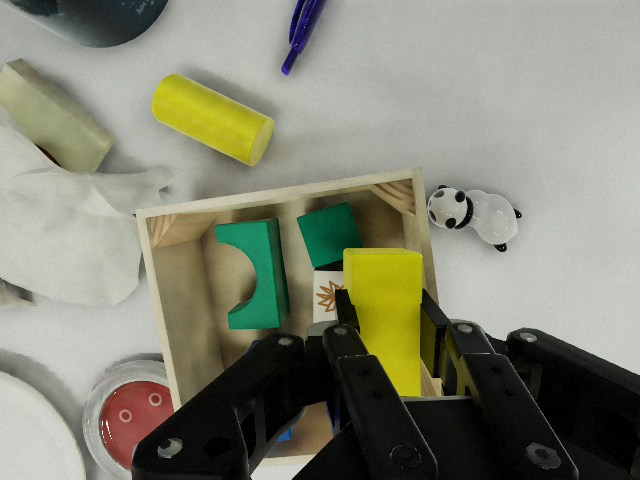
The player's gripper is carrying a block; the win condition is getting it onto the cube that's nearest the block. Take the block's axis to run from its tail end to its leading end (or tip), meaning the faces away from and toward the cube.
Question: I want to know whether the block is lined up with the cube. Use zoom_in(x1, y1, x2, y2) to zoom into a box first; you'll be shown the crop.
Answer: zoom_in(290, 230, 480, 420)
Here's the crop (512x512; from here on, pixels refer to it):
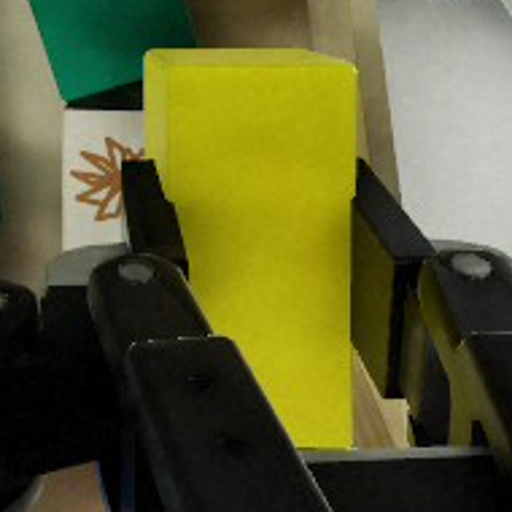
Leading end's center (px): [225, 214]
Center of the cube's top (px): [138, 185]
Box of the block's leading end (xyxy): [143, 47, 307, 378]
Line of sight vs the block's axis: 17°
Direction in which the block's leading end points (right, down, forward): [-0.02, -0.06, 1.00]
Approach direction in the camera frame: [0.09, -0.10, 0.99]
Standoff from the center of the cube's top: 18.1 mm
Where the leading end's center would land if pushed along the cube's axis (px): [220, 187]
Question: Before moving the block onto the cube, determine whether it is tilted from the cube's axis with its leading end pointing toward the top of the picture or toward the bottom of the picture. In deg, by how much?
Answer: Down, 3°
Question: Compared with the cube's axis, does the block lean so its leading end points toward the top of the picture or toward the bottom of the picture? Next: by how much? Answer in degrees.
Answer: Down, 3°
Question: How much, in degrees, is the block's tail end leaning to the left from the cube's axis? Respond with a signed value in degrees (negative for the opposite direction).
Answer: -6
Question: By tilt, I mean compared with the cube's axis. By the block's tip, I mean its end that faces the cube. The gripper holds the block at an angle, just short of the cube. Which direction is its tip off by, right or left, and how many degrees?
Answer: Left, 6 degrees
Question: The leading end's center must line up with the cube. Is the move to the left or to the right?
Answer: Left
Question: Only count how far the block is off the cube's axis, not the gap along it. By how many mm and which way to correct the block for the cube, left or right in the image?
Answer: 16.1 mm left
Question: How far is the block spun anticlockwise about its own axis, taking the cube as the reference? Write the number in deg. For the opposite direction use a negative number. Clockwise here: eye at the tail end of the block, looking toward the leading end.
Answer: 1
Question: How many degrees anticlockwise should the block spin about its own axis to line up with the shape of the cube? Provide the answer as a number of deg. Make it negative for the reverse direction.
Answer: -1
